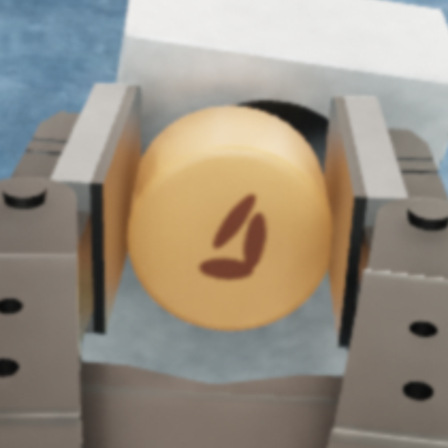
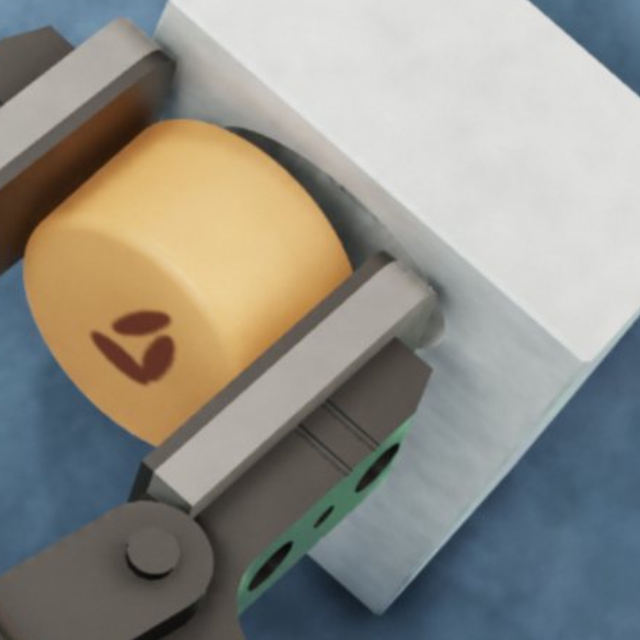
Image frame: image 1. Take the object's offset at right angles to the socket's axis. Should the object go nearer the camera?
No
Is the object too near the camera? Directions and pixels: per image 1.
Yes
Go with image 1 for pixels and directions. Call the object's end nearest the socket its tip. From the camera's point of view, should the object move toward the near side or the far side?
Toward the far side.
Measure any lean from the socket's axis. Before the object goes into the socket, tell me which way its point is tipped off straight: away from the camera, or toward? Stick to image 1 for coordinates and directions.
Away
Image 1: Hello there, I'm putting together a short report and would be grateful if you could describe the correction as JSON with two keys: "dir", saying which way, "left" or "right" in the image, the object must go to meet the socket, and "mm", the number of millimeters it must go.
{"dir": "right", "mm": 5.5}
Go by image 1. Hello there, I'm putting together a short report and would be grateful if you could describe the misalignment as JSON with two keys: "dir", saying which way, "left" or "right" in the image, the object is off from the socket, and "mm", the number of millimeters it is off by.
{"dir": "left", "mm": 5.5}
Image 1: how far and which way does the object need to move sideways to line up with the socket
5.5 mm right
